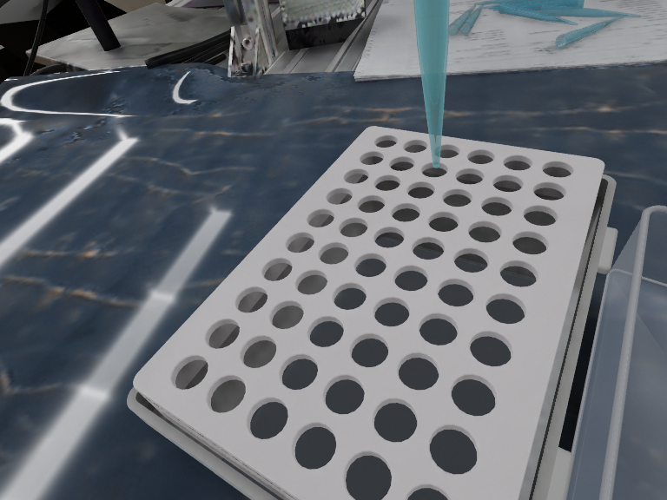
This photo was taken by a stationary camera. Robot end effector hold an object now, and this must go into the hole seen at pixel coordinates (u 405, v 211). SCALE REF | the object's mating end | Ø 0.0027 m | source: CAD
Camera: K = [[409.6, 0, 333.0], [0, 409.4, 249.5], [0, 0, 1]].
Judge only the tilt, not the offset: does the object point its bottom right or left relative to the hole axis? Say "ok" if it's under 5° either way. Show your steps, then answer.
Bottom at (436, 166)
30 mm back along its center line: (433, 47)
If it were straight, that would be at (439, 42)
The difference has a component of 6.6 px left
At about 5.11 px/mm, that's 6.6 / 5.11 = 1.3 mm
Its upper end leans asin(1.3 / 30) = 2° that way, so its bottom points right
=> ok
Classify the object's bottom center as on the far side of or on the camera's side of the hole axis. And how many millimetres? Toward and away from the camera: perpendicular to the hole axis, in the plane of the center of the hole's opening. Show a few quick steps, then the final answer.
Bottom at (436, 166), hole at (405, 211)
Gap along the axis ≈ 11.6 mm
Pushed straight in, it lands at (435, 201)
Its miss has a component of 9.3 px away from the camera
Scale that way ≈ 2.34 px/mm
Offset = 9.3 / 2.34 = 4.0 mm
=> Far side, 4.0 mm
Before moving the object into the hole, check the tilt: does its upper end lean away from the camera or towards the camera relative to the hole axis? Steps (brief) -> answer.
Bottom at (436, 166)
30 mm back along its center line: (433, 47)
If it were straight, that would be at (439, 42)
The difference has a component of 3.7 px towards the camera
At about 1.82 px/mm, that's 3.7 / 1.82 = 2.0 mm
Its upper end leans asin(2.0 / 30) = 4° that way, so its bottom points away from the camera
=> Towards
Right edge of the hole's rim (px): (420, 211)
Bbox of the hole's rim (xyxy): [391, 202, 420, 221]
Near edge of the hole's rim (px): (405, 221)
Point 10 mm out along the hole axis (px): (404, 181)
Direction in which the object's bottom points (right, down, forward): [0.21, 0.65, 0.73]
